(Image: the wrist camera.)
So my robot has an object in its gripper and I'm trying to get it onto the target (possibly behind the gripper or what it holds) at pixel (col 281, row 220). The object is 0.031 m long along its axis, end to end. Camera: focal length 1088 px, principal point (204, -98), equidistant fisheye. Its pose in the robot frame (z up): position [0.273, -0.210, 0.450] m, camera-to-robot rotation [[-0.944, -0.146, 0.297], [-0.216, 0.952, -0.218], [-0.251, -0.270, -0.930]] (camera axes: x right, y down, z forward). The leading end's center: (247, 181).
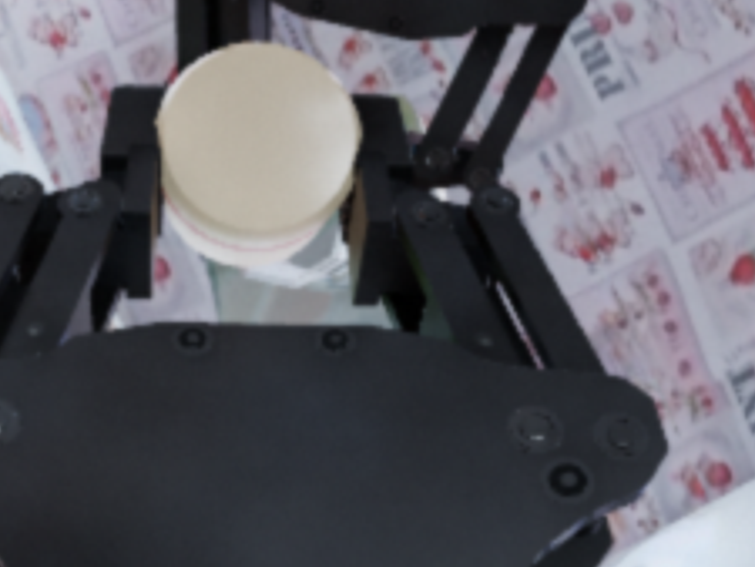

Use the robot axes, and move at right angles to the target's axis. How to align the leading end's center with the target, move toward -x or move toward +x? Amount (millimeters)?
6.3 mm -x

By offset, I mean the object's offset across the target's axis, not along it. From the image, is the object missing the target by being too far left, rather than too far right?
Yes

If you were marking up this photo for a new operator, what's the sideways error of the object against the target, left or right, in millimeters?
Left, 4.9 mm

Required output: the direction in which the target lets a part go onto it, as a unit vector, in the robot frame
[0.00, 0.00, -1.00]

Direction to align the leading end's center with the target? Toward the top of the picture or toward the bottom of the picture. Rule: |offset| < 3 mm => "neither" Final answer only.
down

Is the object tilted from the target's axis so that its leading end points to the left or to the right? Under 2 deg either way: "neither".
left

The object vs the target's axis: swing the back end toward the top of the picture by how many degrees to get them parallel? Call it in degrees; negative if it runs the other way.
-11

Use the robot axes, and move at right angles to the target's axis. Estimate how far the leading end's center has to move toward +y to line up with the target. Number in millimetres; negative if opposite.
+5.5
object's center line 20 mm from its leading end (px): (255, 153)
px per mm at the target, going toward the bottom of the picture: 5.6
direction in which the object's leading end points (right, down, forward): [-0.02, 0.45, 0.89]
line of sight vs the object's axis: 13 deg

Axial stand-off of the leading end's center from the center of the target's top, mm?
Hard to tell when looking along the axis: probably 1 to 21 mm. A side view would help.
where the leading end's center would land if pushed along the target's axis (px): (254, 182)
